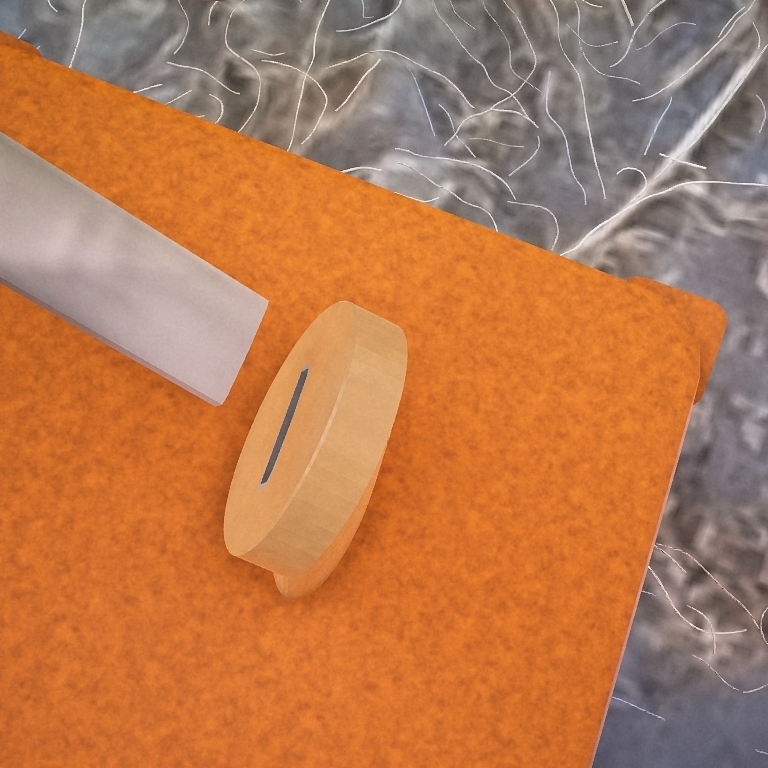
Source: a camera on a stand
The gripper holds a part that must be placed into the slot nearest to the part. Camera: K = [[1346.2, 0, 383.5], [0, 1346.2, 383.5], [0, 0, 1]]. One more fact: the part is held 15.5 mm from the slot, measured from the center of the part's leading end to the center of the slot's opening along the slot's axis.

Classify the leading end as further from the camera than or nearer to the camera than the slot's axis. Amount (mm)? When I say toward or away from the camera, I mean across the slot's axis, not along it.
further, 3.5 mm
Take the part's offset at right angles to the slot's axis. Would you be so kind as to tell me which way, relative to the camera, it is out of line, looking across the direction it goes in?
Away from the camera
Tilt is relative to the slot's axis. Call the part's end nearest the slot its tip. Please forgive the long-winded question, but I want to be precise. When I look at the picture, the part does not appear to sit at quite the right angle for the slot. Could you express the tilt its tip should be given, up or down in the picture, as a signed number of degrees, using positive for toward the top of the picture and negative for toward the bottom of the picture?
+6°
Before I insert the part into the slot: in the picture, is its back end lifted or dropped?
Lifted
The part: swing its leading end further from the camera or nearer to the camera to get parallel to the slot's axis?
nearer
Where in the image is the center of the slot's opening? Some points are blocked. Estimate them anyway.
[285, 425]
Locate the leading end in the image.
[244, 352]
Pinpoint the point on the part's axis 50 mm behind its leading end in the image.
[58, 238]
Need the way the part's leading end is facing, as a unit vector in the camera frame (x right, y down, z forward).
[0.77, 0.49, 0.41]
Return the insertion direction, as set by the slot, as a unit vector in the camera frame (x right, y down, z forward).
[0.86, 0.41, 0.30]
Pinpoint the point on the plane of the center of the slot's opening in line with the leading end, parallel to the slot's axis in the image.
[302, 380]
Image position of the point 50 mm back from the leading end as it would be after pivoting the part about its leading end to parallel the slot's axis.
[44, 259]
